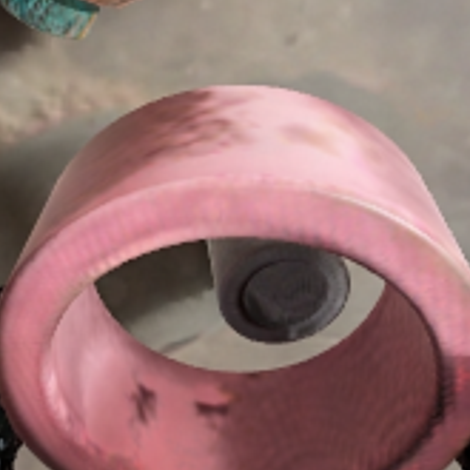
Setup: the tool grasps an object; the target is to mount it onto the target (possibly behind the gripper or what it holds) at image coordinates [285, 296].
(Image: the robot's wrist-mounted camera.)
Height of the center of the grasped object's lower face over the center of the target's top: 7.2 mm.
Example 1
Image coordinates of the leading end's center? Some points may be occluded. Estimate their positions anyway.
(237, 265)
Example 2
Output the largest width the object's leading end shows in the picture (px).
392 px
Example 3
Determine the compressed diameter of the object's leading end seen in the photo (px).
313 px
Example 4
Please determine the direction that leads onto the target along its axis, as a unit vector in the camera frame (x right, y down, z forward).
[-0.09, -0.49, 0.86]
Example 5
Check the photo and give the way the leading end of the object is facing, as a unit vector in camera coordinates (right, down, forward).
[0.04, -0.51, 0.86]
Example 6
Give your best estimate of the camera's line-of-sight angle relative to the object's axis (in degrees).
38.5°
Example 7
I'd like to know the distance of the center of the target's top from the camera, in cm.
12.5 cm
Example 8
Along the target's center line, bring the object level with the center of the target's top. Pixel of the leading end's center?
(231, 242)
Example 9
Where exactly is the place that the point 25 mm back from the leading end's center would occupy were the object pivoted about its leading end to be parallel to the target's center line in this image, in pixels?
(262, 371)
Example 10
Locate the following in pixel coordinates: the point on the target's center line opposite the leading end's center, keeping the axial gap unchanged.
(293, 320)
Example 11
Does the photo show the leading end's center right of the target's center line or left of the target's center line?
Left
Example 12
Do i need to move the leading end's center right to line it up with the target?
Yes
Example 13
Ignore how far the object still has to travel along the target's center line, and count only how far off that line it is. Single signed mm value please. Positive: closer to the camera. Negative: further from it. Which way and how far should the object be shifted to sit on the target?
-16.7
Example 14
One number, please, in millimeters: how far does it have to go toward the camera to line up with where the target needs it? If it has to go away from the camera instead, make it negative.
-16.7 mm
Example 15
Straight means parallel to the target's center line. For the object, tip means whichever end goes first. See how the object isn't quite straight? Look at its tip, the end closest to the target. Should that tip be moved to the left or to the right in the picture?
Left
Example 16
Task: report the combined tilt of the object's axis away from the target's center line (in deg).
8.1°
